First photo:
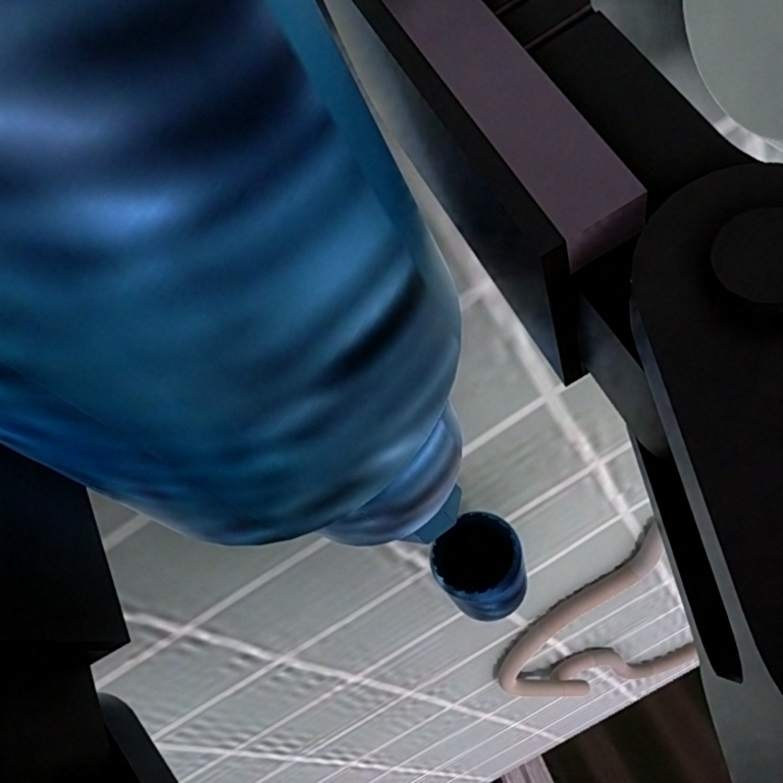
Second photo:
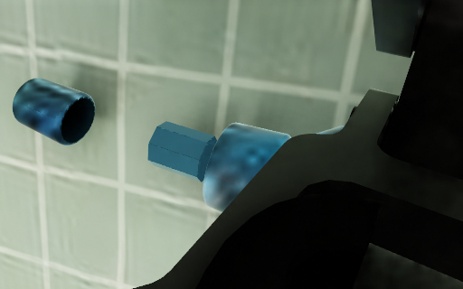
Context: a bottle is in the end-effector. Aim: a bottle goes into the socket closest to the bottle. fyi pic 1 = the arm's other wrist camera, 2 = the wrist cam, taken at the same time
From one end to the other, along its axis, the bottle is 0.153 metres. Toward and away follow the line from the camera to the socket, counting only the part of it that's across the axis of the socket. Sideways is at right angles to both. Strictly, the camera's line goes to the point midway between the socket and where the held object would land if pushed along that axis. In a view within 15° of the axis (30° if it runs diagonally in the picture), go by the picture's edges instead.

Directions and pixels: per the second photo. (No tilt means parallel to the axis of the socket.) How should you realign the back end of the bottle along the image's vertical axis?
Tilt it down

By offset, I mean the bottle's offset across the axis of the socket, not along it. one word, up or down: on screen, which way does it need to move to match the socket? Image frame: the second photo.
down

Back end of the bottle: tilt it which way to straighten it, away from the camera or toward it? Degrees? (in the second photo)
Away from the camera, 7°

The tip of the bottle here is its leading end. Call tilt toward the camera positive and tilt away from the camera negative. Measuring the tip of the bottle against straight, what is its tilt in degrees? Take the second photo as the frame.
-7°

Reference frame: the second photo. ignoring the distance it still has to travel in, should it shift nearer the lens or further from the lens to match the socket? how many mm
further from the lens, 3.0 mm

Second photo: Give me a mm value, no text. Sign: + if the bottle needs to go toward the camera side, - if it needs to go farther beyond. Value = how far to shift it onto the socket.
-3.0

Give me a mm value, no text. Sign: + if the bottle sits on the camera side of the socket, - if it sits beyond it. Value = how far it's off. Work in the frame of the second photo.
3.0
